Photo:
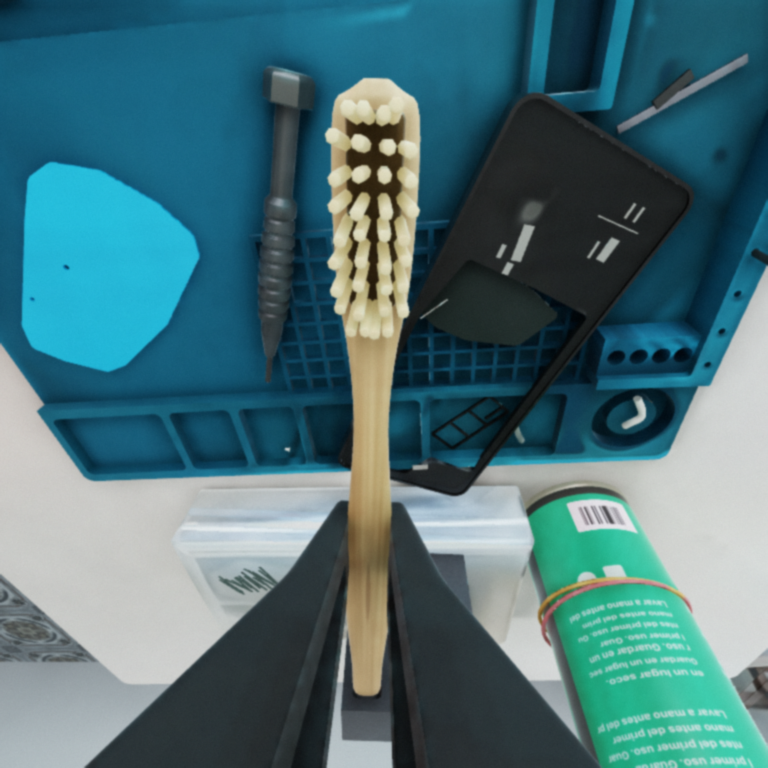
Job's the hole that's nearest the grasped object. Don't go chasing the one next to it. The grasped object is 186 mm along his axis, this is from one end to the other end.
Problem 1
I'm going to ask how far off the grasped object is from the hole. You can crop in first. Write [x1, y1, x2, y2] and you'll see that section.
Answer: [300, 640, 400, 740]
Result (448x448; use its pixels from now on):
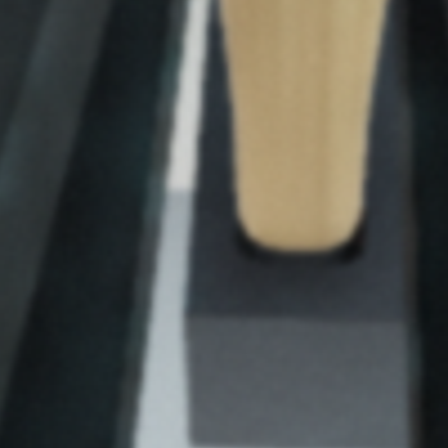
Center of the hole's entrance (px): [301, 227]
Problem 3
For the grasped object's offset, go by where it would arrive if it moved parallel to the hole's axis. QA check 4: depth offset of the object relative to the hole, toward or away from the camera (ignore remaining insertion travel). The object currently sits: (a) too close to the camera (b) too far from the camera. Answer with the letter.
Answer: a
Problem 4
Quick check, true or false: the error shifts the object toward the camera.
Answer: True
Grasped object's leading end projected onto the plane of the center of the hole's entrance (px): [297, 258]
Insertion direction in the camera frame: [-0.05, 0.81, 0.59]
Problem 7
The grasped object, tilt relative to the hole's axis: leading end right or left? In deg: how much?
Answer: Right, 1°
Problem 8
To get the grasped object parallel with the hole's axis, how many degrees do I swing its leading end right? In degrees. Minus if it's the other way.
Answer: -1
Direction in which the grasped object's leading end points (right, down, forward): [-0.03, 0.82, 0.58]
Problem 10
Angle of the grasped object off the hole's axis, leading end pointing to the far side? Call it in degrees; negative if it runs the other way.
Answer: -1
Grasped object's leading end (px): [299, 232]
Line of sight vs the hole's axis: 17°
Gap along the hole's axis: 5.9 mm
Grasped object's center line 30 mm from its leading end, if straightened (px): [307, 84]
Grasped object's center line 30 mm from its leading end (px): [302, 75]
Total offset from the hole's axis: 2.3 mm
